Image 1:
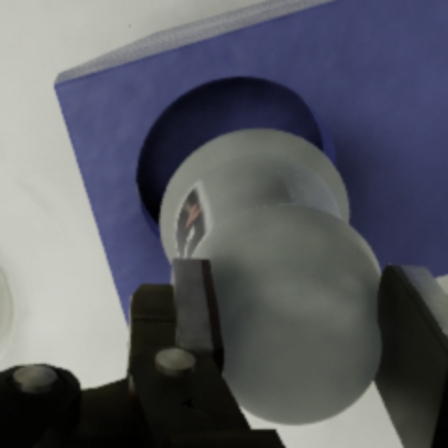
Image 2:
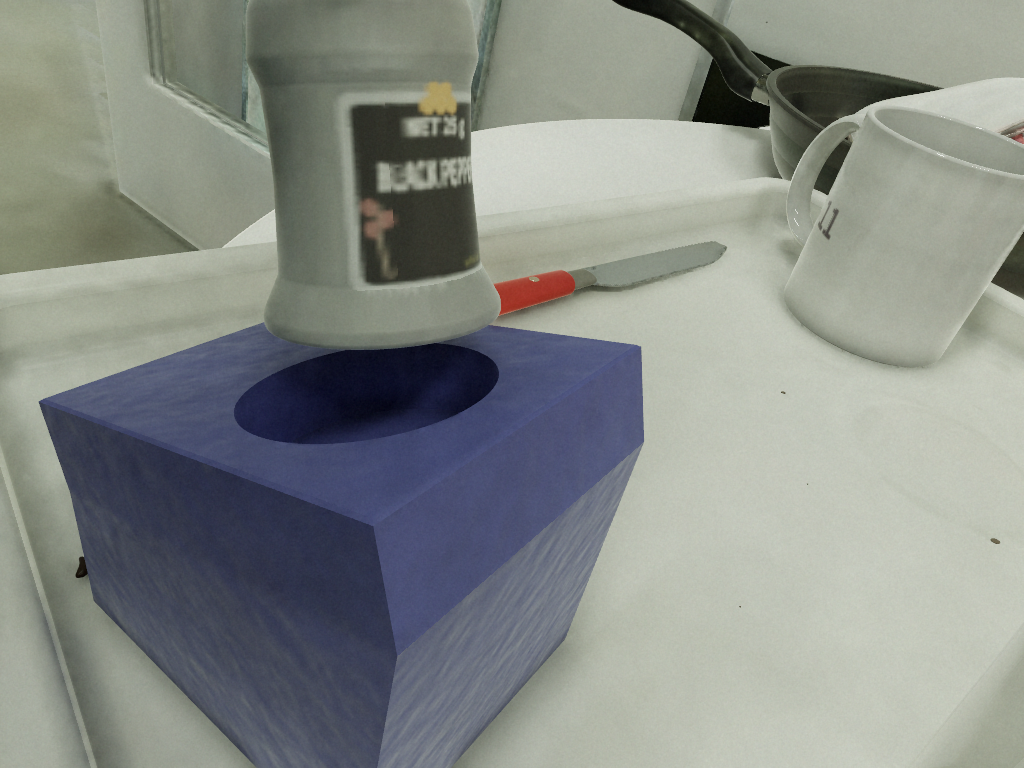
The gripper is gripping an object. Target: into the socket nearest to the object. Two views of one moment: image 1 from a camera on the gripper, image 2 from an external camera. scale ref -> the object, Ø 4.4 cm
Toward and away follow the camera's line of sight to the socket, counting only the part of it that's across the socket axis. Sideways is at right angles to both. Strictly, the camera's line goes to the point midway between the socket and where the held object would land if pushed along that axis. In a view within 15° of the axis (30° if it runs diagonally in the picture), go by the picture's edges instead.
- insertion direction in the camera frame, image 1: [0.02, -0.36, 0.93]
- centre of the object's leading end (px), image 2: [385, 317]
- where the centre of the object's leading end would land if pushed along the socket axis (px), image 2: [394, 371]
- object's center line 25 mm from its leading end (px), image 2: [374, 182]

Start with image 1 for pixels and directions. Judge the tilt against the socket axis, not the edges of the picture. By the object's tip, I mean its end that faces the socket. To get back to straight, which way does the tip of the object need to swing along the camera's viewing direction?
Away from the camera

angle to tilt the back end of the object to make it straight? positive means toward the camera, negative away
+3°
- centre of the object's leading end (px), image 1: [252, 218]

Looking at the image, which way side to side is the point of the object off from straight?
Right

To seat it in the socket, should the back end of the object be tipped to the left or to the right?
right
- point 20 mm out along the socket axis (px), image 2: [351, 282]
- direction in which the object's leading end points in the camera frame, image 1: [0.04, -0.43, 0.90]
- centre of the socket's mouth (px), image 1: [236, 178]
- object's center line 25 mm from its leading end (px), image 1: [266, 259]
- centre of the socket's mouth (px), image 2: [369, 385]
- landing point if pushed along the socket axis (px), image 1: [246, 206]

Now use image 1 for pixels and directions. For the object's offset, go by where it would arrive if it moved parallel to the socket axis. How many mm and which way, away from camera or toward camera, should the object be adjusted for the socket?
7 mm toward the camera.
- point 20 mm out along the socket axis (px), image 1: [247, 199]

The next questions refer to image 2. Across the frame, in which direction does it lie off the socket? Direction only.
right

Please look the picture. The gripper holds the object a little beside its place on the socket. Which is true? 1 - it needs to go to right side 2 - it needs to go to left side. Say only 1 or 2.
2

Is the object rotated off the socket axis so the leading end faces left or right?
left
